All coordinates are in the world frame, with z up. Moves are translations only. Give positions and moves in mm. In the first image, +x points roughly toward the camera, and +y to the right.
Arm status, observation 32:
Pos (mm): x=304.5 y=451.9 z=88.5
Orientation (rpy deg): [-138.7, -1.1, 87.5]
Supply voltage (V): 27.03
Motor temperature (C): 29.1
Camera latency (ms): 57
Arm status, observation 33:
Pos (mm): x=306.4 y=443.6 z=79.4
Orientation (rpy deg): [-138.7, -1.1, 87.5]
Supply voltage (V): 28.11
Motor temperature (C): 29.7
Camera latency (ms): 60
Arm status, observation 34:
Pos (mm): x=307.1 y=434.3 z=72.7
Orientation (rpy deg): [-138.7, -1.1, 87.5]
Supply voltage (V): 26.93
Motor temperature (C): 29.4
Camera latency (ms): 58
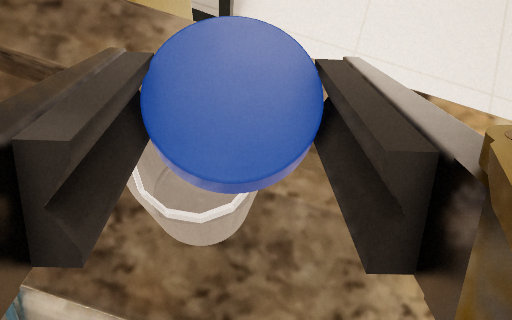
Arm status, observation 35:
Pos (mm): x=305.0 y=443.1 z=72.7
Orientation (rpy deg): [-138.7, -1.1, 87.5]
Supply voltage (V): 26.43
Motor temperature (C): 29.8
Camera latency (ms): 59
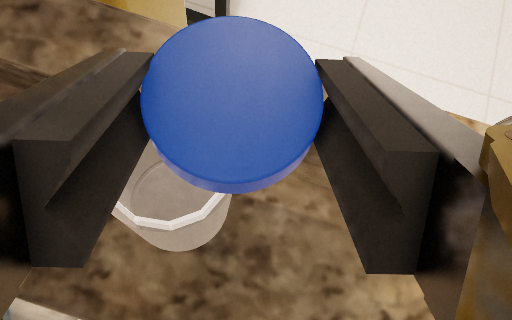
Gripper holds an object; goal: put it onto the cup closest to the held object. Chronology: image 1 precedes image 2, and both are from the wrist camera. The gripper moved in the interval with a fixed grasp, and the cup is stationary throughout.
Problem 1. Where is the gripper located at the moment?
x=305.0 y=443.1 z=72.7
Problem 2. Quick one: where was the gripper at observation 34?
x=307.1 y=434.3 z=72.7
